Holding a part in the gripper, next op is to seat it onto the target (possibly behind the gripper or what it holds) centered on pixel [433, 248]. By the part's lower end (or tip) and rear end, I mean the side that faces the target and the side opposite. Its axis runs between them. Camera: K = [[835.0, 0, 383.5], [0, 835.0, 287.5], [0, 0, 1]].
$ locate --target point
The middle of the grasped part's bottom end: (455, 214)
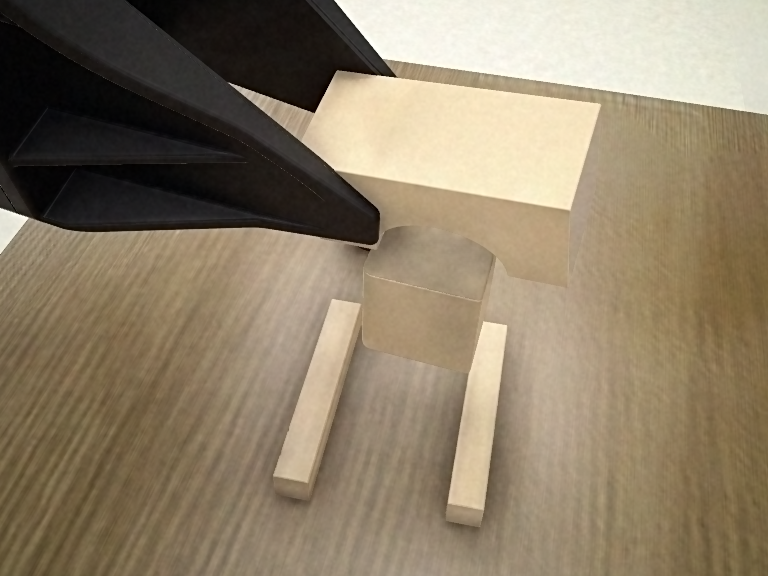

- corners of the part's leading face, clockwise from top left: (359, 151), (595, 189), (568, 288), (319, 239)
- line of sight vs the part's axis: 37 deg
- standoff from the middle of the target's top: 10.6 mm
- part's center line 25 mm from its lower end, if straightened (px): (465, 130)
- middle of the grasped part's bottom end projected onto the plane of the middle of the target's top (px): (452, 245)
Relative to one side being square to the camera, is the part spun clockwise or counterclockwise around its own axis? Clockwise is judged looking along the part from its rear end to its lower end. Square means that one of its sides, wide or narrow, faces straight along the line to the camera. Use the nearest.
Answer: clockwise
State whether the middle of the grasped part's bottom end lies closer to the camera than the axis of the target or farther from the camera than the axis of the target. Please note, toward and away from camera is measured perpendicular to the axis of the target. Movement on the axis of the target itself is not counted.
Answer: farther
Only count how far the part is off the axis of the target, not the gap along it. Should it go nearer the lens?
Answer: Yes
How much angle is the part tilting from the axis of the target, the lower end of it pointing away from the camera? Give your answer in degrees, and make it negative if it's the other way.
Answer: 12
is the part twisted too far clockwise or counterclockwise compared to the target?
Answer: clockwise
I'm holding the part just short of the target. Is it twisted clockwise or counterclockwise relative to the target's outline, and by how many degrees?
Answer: Clockwise, 4 degrees.
